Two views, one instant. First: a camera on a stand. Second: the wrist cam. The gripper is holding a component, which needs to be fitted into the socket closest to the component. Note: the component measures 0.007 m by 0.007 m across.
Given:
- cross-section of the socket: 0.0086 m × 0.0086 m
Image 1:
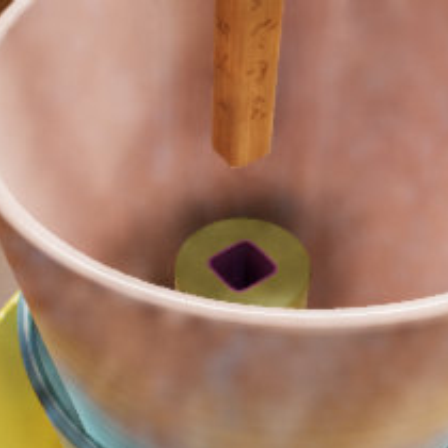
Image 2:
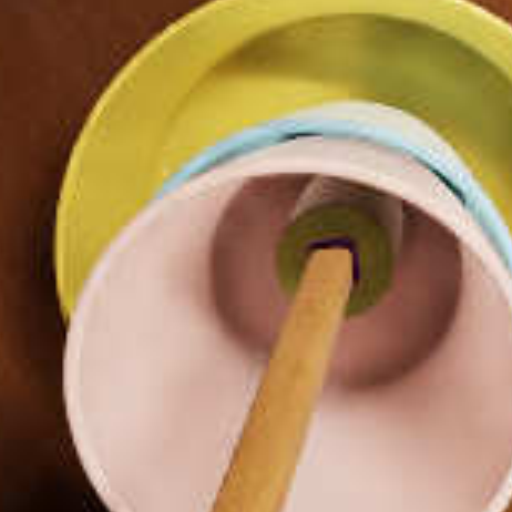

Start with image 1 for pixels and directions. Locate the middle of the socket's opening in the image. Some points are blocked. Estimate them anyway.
[242, 265]

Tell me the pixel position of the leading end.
[240, 150]

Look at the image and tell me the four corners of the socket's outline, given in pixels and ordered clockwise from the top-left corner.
[205, 261], [246, 238], [279, 269], [237, 293]

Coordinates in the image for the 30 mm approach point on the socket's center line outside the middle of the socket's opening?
[251, 118]

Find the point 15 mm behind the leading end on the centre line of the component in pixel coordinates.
[244, 63]

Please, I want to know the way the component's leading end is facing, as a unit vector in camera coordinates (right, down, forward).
[0.12, 0.60, 0.79]

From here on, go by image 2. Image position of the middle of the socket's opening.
[334, 263]

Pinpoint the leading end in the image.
[332, 267]

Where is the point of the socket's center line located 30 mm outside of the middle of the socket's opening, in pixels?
[318, 308]

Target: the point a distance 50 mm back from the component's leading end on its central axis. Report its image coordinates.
[301, 356]

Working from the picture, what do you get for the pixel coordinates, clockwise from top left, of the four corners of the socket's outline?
[307, 243], [354, 238], [360, 283], [314, 288]

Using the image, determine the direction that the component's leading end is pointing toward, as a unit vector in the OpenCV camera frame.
[0.12, -0.11, 0.99]

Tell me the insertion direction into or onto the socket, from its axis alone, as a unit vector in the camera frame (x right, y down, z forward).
[0.12, -0.11, 0.99]

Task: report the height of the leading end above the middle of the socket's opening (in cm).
2.0 cm

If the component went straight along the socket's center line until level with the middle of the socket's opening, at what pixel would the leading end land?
[341, 239]

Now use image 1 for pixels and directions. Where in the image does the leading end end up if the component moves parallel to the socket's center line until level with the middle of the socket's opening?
[235, 244]

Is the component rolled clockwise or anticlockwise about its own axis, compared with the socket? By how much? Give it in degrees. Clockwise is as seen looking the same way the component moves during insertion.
clockwise, 5°

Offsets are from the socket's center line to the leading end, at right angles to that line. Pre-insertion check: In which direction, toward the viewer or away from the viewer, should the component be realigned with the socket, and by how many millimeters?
Toward the viewer, 5 mm

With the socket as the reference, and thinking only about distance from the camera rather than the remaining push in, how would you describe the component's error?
Further from the camera than the target
